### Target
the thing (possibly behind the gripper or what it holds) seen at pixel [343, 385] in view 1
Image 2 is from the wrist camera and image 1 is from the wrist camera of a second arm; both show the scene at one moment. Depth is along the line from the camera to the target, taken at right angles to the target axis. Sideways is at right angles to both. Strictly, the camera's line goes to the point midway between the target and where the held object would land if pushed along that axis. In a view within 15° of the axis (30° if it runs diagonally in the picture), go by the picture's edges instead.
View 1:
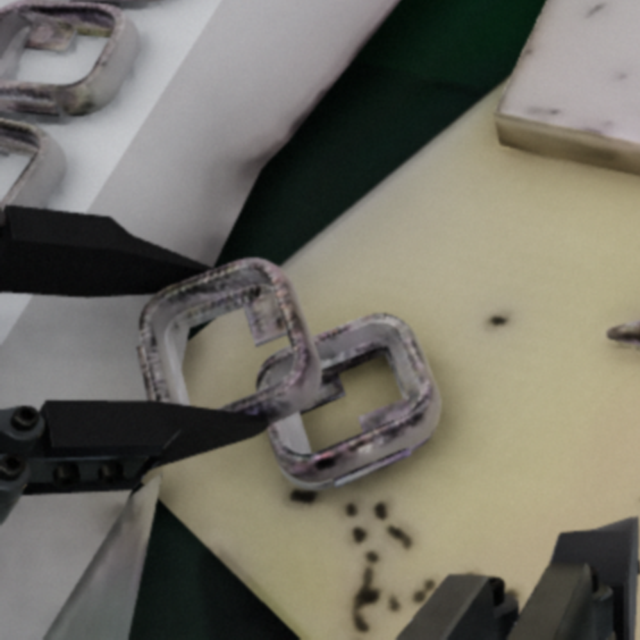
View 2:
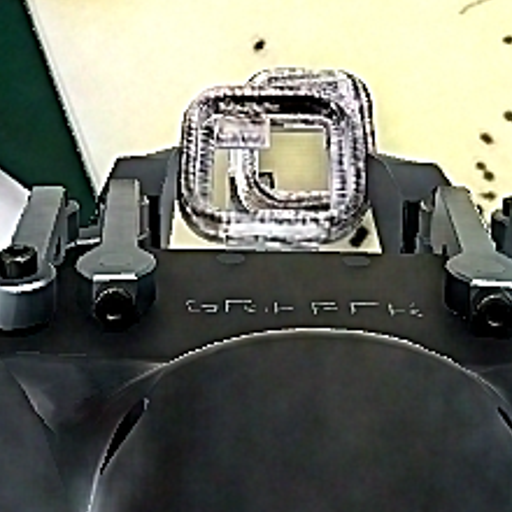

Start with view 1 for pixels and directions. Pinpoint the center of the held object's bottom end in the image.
(236, 357)

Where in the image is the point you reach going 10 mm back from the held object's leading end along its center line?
(223, 341)

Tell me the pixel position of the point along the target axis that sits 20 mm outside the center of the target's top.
(325, 353)

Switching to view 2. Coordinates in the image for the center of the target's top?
(308, 130)

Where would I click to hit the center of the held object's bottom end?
(271, 171)

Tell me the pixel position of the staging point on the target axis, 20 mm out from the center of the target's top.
(313, 93)

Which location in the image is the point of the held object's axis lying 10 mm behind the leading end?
(272, 153)

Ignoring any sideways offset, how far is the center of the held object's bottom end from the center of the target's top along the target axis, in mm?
16.6 mm

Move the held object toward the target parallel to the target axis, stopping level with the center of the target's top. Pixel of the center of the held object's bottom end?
(269, 200)

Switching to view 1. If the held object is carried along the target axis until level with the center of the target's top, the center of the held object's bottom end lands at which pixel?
(254, 383)

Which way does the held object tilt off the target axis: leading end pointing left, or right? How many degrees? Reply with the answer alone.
1° right

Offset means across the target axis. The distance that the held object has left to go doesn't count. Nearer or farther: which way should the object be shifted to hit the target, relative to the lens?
Nearer

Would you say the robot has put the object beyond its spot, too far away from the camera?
Yes

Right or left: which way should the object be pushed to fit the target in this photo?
It should be pushed to the right.

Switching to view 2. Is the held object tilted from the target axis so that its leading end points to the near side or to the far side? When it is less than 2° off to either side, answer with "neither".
neither
